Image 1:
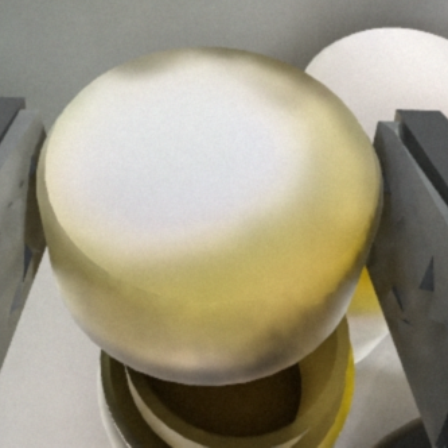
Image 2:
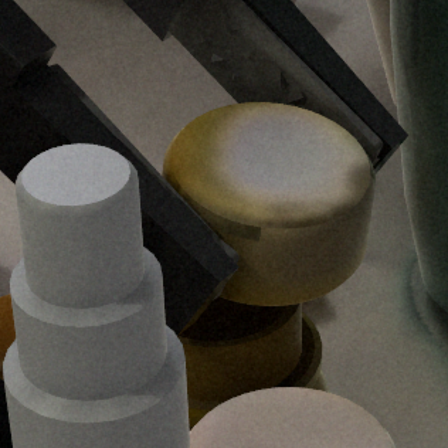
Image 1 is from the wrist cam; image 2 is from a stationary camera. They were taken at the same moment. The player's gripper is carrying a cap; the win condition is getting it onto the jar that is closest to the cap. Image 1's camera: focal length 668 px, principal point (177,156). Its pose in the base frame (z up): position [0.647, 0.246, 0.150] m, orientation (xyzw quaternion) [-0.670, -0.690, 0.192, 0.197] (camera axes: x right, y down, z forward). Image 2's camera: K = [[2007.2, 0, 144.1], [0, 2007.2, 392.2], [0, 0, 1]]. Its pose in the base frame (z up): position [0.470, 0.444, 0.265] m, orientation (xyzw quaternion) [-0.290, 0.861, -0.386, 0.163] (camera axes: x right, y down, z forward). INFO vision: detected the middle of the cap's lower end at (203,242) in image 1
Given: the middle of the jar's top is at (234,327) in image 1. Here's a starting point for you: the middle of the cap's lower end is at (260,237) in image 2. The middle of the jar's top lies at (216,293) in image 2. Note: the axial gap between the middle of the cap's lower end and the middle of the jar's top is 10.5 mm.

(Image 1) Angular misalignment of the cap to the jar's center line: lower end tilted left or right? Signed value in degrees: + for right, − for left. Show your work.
Lower end at (203,242)
10 mm back along its center line: (207,184)
If it were straight, that would be at (209,197)
The difference has a component of 3.9 px left
At about 10.69 px/mm, that's 3.9 / 10.69 = 0.4 mm
Its back end leans asin(0.4 / 10) = 2° that way, so its lower end points right
=> 2
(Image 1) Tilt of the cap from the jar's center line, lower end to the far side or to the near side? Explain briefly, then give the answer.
Lower end at (203,242)
10 mm back along its center line: (207,184)
If it were straight, that would be at (209,197)
The difference has a component of 13.0 px to the far side
At about 9.37 px/mm, that's 13.0 / 9.37 = 1.4 mm
Its back end leans asin(1.4 / 10) = 8° that way, so its lower end points to the near side
=> Near side
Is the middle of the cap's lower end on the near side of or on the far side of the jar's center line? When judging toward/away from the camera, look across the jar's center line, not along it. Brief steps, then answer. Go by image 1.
Image 1: lower end at (203,242), jar at (234,327)
Image 2: lower end at (260,237), jar at (216,293)
Let g be the gap along the axis, d the offset away from image 1's camera, and s the offset to the right in image 1
s ≈ -5.1 mm
In image 1 it looks 7.4 mm out along the axis: 0.32 g + 0.94 d + 0.1 s = 7.4
In image 2 it looks 8.0 mm out along the axis: 0.79 g - 0.46 d - 0.4 s = 8.0
Solving: g = 10.4 mm, d = 4.9 mm
=> Far side
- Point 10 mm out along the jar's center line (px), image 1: (243,297)
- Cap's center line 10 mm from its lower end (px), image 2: (267,186)
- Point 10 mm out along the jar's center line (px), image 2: (214,241)
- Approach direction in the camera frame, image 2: [0.06, 0.76, 0.65]
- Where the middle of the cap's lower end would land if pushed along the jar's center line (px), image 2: (261,292)
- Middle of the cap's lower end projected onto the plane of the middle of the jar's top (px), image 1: (199,279)
